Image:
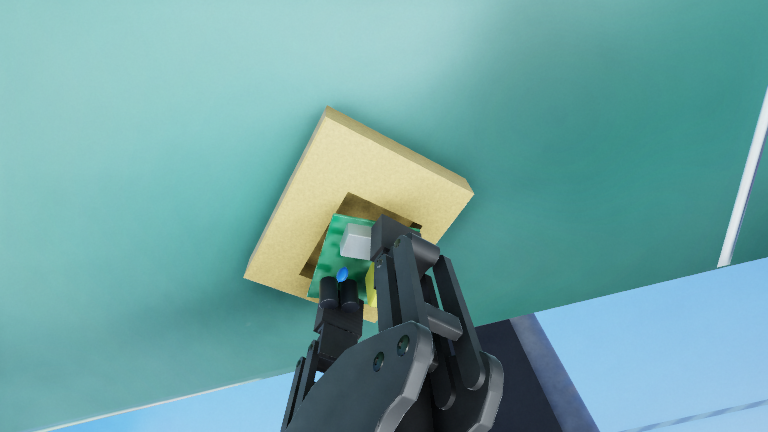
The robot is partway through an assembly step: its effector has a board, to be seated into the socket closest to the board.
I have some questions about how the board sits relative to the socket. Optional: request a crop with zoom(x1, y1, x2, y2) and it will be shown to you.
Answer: zoom(250, 90, 490, 330)
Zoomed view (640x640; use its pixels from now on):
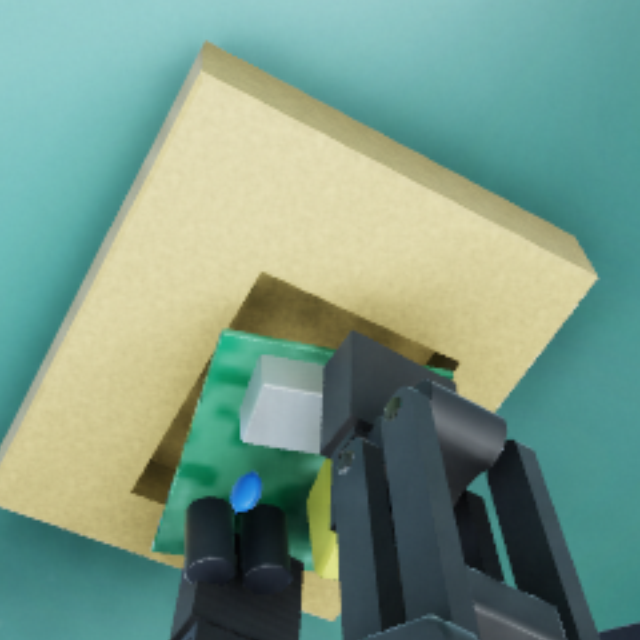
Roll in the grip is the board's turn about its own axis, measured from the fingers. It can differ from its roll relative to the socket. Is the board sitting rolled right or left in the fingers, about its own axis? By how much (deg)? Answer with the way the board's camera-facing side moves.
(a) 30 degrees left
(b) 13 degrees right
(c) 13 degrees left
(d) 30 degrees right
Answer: c
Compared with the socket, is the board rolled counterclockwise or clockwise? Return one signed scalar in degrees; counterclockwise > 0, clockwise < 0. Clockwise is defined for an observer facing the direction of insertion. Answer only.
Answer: 12
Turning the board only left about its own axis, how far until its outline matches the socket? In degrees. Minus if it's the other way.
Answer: -12
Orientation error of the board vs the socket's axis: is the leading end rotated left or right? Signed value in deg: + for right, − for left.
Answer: -2
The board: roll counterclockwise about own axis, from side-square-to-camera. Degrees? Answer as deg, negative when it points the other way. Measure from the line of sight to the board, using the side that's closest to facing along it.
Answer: -21
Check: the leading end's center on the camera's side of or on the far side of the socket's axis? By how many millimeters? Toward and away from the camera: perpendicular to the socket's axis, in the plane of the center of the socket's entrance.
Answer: 0 mm
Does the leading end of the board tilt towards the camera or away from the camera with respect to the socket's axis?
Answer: Towards
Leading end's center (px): [294, 462]
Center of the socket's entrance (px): [291, 429]
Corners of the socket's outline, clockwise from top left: [261, 270], [461, 362], [316, 560], [130, 492]
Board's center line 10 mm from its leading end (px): [299, 509]
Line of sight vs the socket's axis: 37 degrees
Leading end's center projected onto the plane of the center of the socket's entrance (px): [292, 427]
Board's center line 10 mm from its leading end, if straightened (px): [297, 504]
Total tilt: 7 degrees
